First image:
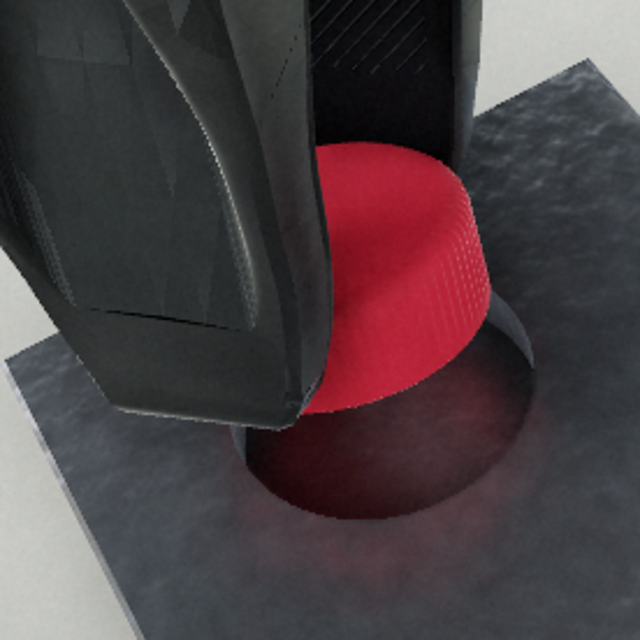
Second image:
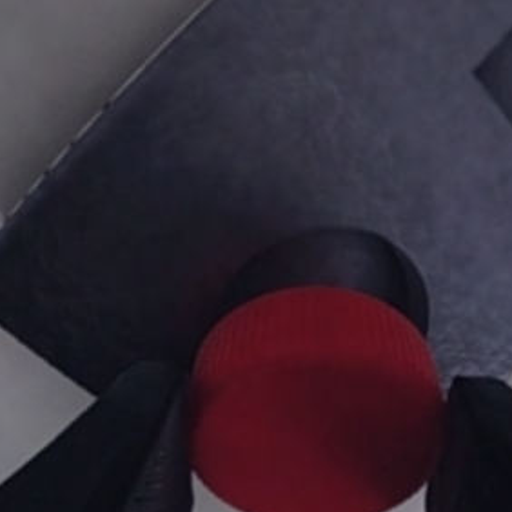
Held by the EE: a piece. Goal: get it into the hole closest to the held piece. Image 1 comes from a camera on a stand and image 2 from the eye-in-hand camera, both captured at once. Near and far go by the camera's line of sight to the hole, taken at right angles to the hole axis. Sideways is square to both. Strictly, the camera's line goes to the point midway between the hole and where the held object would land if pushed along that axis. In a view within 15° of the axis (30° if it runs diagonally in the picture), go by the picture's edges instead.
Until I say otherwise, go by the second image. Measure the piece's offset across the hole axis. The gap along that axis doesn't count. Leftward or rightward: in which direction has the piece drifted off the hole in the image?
Leftward
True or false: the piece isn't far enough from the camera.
False
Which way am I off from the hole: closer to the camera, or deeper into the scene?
Deeper into the scene.
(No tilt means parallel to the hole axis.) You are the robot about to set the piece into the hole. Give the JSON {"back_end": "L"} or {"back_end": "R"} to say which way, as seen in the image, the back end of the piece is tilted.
{"back_end": "L"}
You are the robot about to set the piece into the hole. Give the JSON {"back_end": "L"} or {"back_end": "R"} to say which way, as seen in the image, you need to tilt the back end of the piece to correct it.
{"back_end": "R"}
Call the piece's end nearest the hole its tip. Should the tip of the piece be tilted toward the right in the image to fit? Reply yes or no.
no
